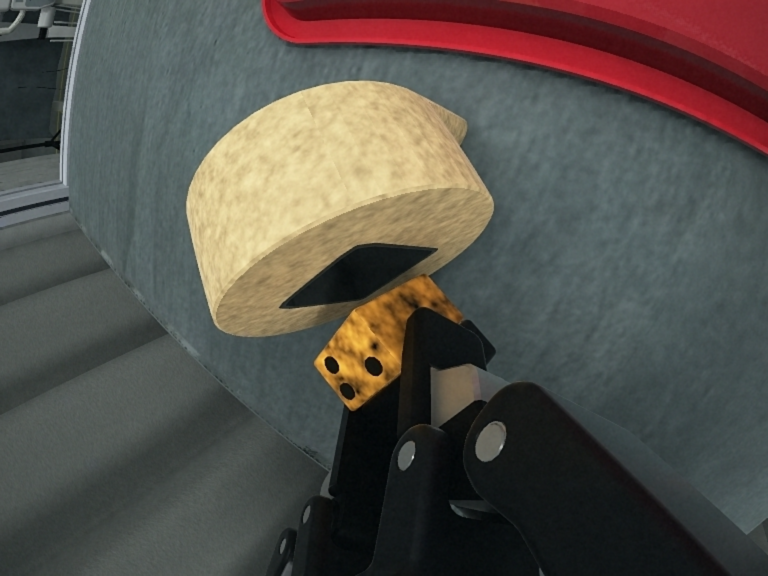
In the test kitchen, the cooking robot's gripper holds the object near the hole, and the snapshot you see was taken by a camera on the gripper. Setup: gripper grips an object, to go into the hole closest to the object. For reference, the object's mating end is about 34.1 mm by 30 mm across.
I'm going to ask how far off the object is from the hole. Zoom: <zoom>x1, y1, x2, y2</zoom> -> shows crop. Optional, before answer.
<zoom>220, 180, 540, 500</zoom>
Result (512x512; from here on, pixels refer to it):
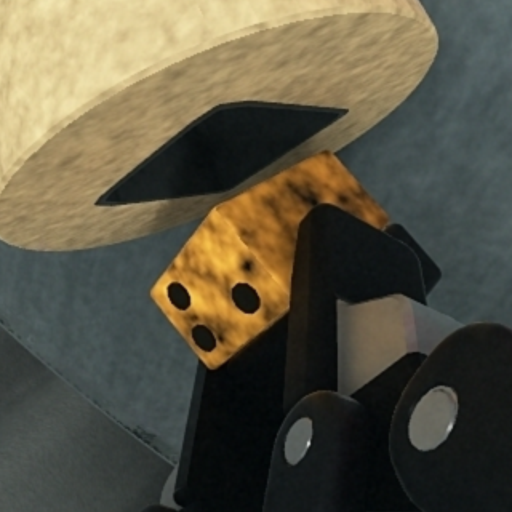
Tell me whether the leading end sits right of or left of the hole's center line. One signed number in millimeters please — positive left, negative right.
+2.3
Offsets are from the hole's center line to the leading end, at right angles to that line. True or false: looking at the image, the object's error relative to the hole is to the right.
False
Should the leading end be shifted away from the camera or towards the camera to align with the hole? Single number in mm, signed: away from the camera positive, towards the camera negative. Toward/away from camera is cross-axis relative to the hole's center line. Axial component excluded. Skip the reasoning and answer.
+1.5
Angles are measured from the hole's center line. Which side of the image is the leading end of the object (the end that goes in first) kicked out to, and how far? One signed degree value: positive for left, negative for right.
16°
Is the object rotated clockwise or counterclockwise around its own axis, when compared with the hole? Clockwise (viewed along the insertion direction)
counterclockwise
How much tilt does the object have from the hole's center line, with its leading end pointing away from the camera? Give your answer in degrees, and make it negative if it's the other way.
0
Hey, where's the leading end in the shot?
[239, 218]
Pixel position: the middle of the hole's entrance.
[225, 156]
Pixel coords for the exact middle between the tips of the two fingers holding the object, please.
[302, 290]
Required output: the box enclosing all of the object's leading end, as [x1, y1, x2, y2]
[145, 145, 328, 293]
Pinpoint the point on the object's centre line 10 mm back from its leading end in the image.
[274, 260]
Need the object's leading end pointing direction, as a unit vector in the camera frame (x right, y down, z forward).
[-0.64, -0.74, 0.21]
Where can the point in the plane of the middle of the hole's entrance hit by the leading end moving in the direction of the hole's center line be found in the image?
[213, 159]
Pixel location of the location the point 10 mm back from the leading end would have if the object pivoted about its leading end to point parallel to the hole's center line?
[261, 269]
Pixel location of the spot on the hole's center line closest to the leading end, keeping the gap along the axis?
[251, 214]
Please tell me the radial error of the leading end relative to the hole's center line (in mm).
2.7 mm
